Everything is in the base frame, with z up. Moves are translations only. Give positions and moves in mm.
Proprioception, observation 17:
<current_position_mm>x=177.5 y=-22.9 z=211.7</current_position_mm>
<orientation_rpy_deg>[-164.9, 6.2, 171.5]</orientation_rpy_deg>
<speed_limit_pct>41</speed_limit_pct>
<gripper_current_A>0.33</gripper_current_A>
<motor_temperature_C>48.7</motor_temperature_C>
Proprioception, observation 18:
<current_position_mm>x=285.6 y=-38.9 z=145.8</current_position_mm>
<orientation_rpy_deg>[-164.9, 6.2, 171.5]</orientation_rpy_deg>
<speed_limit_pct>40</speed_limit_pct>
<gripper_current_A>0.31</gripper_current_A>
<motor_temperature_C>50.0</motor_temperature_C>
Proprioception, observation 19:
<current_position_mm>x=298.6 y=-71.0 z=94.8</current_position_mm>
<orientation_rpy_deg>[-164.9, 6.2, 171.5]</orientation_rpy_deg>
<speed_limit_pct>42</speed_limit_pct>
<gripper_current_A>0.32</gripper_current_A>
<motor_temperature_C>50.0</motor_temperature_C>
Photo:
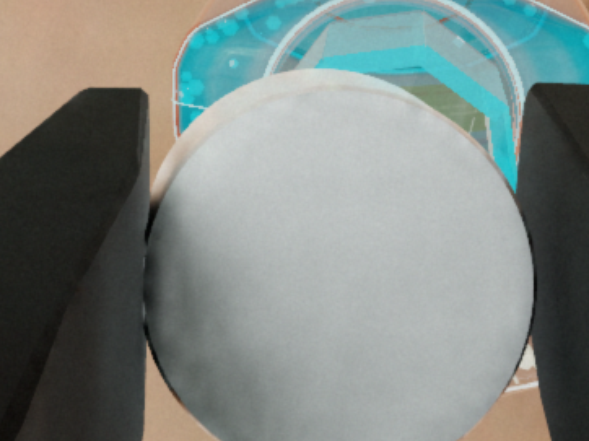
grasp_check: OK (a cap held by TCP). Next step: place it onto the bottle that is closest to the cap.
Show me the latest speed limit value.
42%

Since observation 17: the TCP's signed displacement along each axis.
x=121.1 y=-48.1 z=-116.9

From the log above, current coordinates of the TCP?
x=298.6 y=-71.0 z=94.8
